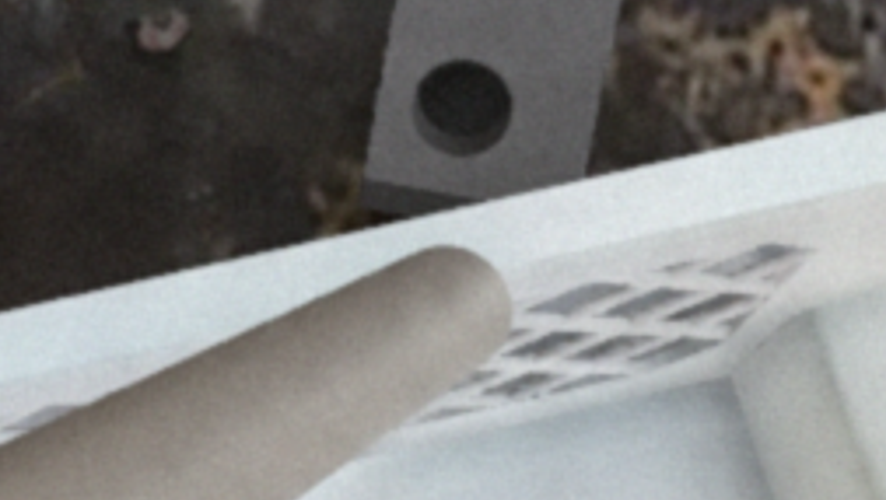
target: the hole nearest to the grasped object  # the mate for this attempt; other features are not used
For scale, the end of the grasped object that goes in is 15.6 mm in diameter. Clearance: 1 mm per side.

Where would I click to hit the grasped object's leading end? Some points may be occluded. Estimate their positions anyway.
(447, 308)
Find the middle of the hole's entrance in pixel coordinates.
(461, 108)
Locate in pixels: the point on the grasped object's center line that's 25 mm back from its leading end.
(386, 345)
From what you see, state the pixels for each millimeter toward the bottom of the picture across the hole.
5.5
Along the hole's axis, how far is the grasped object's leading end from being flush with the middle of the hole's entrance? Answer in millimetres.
Unclear when looking along the axis: about 116 to 152 mm. A look from the side would settle it.
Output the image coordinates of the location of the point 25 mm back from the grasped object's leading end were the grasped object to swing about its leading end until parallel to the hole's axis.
(439, 371)
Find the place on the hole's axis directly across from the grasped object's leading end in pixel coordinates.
(428, 283)
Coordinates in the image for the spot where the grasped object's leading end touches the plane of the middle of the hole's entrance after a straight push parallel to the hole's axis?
(474, 125)
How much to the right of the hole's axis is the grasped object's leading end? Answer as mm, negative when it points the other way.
+2.4
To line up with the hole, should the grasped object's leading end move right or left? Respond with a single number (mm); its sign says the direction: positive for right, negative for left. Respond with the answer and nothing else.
-2.4
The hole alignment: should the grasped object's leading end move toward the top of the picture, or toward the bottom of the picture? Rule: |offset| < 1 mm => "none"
up
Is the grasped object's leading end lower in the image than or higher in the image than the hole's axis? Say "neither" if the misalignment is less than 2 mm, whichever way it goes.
lower
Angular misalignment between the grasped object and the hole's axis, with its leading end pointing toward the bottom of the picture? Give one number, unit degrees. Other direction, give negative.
+5.2
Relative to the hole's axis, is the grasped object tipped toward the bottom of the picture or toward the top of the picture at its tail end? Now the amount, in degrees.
5.2° up
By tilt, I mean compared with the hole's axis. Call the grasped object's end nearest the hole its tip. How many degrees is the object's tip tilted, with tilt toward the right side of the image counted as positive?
13.2°
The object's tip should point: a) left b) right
a
